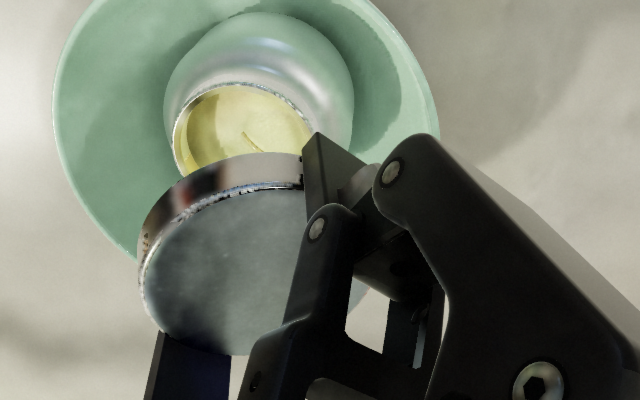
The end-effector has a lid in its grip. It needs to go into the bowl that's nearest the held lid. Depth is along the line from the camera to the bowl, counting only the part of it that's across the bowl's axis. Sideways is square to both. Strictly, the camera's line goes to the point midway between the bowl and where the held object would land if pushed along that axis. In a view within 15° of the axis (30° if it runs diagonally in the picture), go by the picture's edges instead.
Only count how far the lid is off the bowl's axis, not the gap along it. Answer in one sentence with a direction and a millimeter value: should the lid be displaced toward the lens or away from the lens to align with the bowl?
It should be displaced 15 mm away from the lens.
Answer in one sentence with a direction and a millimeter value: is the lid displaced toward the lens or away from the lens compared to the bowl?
It is displaced 15 mm toward the lens.
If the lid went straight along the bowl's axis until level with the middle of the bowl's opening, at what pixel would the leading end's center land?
(292, 141)
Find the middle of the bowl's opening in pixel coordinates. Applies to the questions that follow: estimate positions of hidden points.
(242, 159)
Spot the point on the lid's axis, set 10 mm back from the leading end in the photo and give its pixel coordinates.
(263, 272)
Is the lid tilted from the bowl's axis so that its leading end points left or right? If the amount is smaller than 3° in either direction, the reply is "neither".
Left
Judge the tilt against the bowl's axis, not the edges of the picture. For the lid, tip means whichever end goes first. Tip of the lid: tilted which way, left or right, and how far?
21.3° to the left
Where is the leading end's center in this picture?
(257, 246)
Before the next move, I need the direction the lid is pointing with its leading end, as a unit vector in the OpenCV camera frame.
[-0.24, -0.62, 0.75]
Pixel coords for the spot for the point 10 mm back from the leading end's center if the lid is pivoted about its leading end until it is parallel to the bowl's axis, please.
(249, 268)
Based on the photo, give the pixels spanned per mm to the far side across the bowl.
2.2
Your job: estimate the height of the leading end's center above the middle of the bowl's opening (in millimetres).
68 mm
